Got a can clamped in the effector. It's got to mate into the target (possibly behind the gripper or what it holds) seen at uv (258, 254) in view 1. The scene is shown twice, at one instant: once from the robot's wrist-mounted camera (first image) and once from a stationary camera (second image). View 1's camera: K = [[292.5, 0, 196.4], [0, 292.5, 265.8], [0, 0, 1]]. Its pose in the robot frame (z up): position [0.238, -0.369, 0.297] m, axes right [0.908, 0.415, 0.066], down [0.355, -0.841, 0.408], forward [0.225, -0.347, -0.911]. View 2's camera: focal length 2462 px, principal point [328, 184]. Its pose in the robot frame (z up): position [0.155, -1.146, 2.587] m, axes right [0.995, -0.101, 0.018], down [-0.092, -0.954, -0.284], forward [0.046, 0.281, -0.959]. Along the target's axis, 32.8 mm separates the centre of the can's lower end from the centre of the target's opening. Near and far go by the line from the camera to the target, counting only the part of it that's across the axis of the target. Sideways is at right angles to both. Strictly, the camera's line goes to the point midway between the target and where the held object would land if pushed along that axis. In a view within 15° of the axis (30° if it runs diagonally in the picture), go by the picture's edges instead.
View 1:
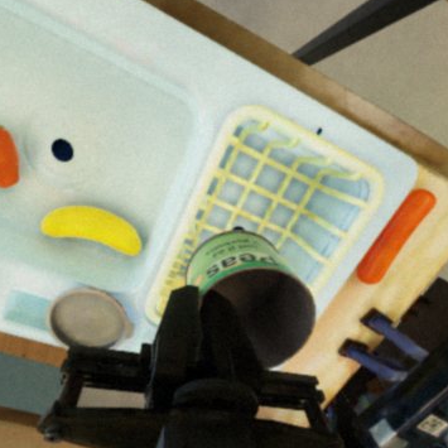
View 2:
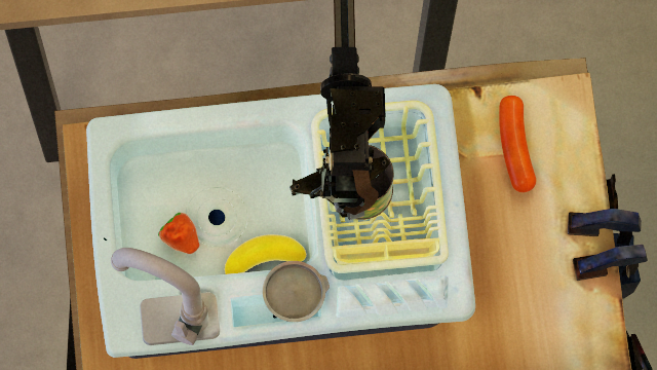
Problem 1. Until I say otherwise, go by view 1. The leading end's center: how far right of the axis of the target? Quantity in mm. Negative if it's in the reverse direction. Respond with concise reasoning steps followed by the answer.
Leading end at [233, 277], target at [258, 254]
Gap along the axis ≈ 32.8 mm
Pushed straight in, it lands at [226, 258]
Its miss has a component of 29.8 px left
Scale that way ≈ 1.3 px/mm
Offset = 29.8 / 1.3 = 22.9 mm
So: -22.9
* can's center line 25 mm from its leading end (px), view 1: [241, 295]
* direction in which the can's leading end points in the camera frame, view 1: [-0.06, -0.40, 0.91]
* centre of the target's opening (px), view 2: [379, 184]
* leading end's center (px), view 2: [361, 189]
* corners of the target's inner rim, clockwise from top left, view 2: [316, 115], [425, 105], [443, 255], [332, 266]
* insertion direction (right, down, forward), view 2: [-0.02, 0.28, 0.96]
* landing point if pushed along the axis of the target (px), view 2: [360, 198]

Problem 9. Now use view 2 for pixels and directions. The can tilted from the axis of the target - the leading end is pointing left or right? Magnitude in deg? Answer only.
0 deg
